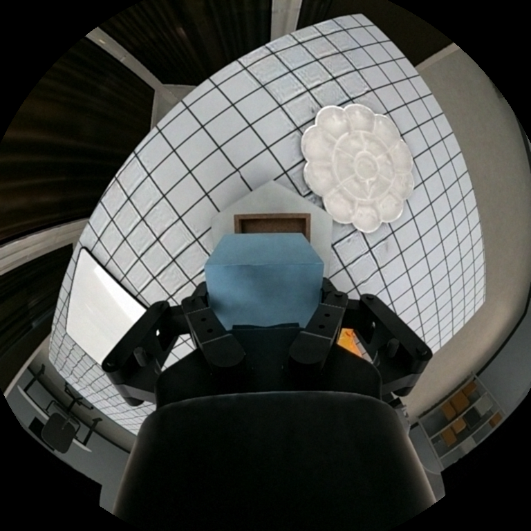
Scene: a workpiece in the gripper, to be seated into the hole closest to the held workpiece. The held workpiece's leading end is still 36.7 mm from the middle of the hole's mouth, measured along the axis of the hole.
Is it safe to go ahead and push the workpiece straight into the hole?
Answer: No. Tilt the workpiece's tail end 4.3 deg nearer to the camera, pivoting on its leading end. Shift the workpiece 11.5 mm to the right and 6.8 mm nearer to the camera. Then slide it straight in.
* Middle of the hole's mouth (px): (273, 250)
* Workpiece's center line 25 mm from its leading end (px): (264, 281)
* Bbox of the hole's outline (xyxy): [238, 217, 306, 281]
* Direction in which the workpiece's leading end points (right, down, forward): [-0.03, -0.40, 0.91]
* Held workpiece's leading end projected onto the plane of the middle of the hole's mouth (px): (263, 257)
